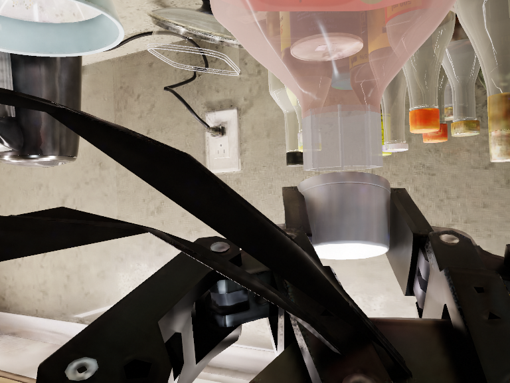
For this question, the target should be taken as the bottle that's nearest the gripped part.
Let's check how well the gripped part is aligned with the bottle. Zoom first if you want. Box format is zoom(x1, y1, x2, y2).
zoom(270, 150, 440, 320)
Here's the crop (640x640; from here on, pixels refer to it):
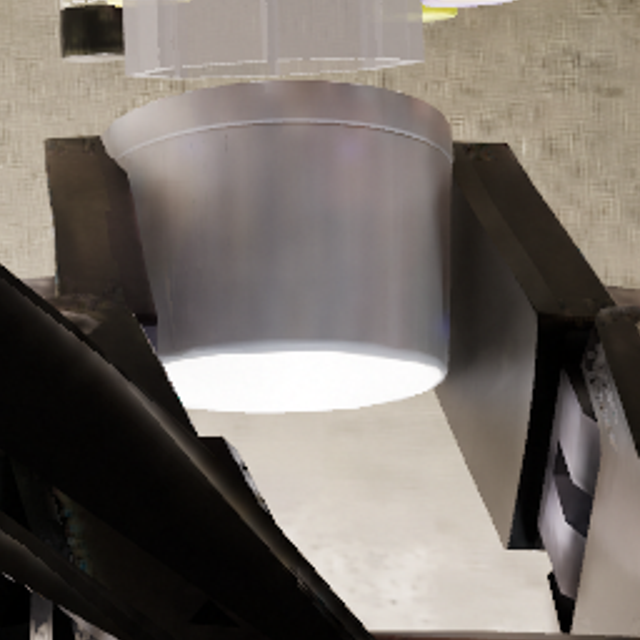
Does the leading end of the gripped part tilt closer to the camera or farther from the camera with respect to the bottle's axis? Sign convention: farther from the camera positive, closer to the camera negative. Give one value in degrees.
18
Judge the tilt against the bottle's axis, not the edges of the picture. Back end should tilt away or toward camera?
away
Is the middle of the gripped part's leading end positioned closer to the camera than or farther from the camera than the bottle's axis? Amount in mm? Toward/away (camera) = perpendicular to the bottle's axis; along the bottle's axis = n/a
Hard to tell from this view: probably between 5.0 mm closer and 13.0 mm farther. I'd look again from closer, or from another side.
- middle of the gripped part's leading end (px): (272, 140)
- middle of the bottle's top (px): (271, 68)
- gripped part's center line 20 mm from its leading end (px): (281, 347)
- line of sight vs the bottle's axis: 87°
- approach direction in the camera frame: [-0.04, -1.00, 0.01]
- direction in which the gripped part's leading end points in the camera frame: [0.02, -0.95, 0.32]
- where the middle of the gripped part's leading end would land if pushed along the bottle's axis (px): (269, 70)
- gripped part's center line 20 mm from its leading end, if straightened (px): (280, 351)
